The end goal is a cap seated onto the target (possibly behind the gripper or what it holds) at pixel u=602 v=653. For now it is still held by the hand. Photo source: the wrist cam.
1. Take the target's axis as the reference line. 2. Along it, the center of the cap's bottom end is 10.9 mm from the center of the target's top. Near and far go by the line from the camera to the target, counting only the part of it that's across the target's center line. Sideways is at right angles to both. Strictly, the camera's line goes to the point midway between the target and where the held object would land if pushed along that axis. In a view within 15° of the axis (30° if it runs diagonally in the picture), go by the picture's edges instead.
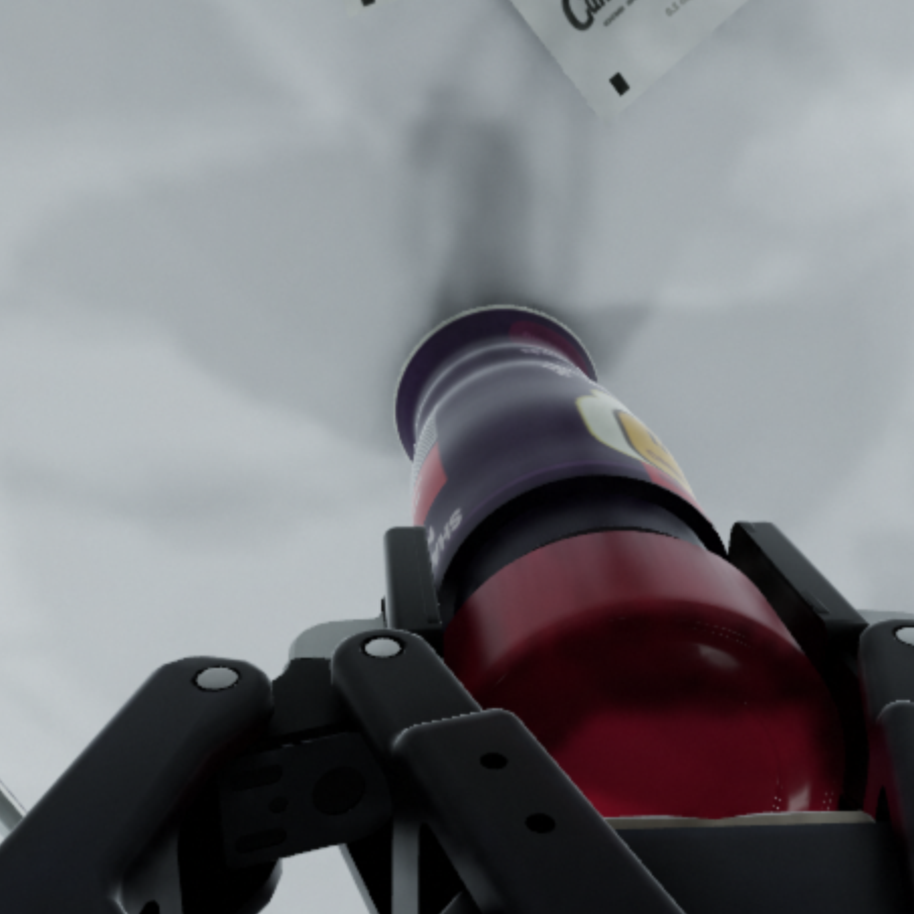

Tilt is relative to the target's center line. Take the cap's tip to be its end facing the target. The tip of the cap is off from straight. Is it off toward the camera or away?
away
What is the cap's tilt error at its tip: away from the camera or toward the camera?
The tip is off by 4° away from the camera.
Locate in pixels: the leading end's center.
[607, 698]
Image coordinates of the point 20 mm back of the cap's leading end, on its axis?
[642, 787]
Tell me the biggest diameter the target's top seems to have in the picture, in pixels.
286 px
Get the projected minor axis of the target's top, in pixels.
234 px
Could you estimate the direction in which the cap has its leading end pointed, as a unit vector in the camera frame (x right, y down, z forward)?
[-0.03, -0.32, 0.95]
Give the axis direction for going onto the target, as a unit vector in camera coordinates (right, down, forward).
[-0.07, -0.38, 0.92]
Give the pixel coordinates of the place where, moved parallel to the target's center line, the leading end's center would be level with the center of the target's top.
[589, 654]
